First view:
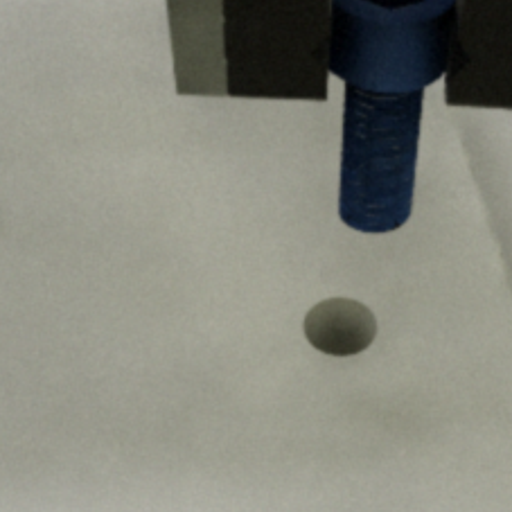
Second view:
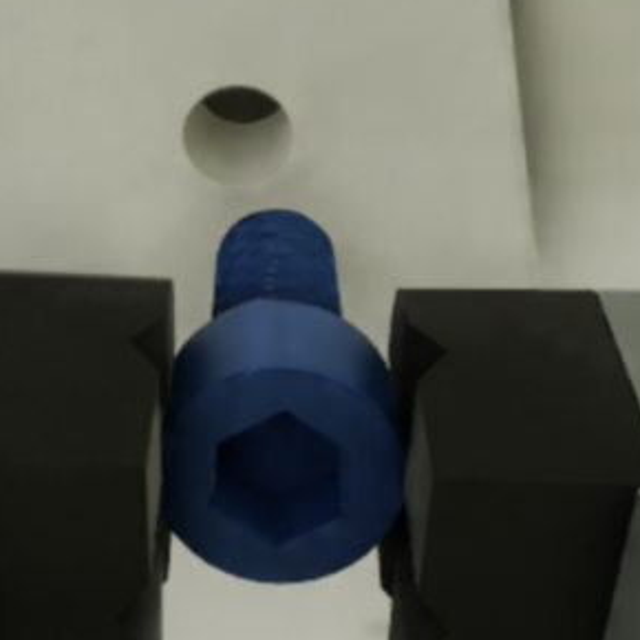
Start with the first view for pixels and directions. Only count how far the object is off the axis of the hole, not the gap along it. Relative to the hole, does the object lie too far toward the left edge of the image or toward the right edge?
It lies too far toward the right edge.
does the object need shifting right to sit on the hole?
no
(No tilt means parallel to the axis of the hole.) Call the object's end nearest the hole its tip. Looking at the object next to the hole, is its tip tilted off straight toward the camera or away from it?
Its tip is tilted off toward the camera.
